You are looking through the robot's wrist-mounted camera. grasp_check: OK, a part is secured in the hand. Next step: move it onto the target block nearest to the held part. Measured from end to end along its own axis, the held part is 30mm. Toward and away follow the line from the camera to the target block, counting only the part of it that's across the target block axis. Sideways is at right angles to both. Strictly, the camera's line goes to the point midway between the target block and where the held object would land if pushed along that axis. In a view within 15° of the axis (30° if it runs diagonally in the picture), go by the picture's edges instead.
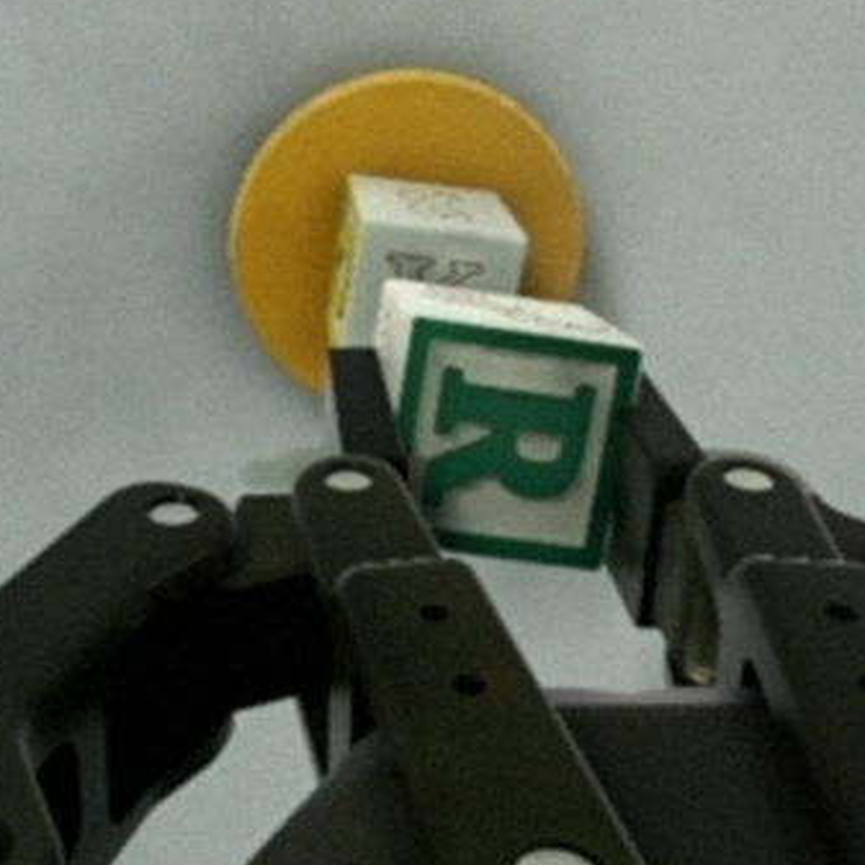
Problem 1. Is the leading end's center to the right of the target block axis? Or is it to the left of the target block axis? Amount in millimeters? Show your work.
Leading end at (467, 390), target block at (430, 307)
Gap along the axis ≈ 35.5 mm
Pushed straight on, it lands at (433, 306)
Its miss has a component of 2.4 px to the right
Scale that way ≈ 5.65 px/mm
Offset = 2.4 / 5.65 = 0.4 mm
Final answer: Right, 0.4 mm
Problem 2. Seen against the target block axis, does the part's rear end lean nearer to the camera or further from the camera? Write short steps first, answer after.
If it were straight, the part would be seen about 27° from end-on
It's seen about 16° from end-on
Its rear end leans 27 - 16 = 11° nearer to the camera, so its leading end points further from the camera
Final answer: Nearer
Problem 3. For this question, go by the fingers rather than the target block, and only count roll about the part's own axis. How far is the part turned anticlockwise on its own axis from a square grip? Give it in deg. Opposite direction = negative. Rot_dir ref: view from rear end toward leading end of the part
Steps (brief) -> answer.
Across its leading end, its midline runs from (450, 487) to (484, 291)
Square in the fingers, that would run from (464, 488) to (470, 290)
So it's rolled about 8° clockwise
Final answer: -8
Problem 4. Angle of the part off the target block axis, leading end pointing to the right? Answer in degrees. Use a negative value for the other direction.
-4
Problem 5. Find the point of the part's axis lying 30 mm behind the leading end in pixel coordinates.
(508, 445)
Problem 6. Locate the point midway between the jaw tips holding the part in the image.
(471, 415)
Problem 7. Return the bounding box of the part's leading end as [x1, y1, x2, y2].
[351, 276, 583, 500]
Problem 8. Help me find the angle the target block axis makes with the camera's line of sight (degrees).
22°
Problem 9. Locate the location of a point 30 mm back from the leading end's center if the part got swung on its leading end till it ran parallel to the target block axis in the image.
(507, 490)
